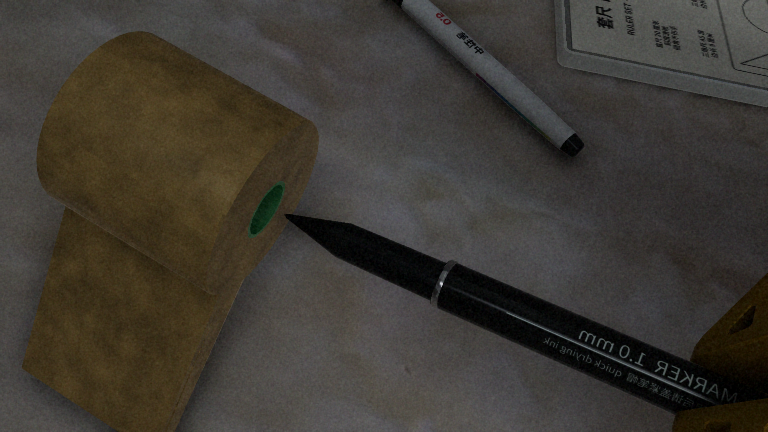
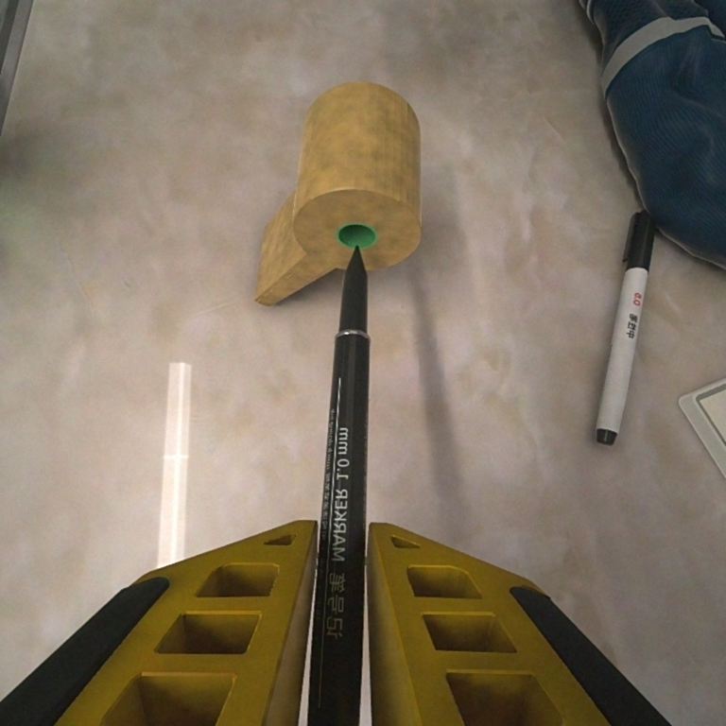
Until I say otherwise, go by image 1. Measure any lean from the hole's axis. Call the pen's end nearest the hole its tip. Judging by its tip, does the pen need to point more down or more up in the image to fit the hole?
up
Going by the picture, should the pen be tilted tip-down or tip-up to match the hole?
tip-up
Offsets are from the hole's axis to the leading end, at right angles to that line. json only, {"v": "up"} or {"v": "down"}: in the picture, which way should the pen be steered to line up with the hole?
{"v": "down"}
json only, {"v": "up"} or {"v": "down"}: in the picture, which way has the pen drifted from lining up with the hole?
{"v": "up"}
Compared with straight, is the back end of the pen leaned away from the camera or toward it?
Toward the camera
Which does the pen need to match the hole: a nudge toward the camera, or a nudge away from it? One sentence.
It needs a nudge away from the camera.
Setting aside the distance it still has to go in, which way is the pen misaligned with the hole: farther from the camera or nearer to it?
Nearer
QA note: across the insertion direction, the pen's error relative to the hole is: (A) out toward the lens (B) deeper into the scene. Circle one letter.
A
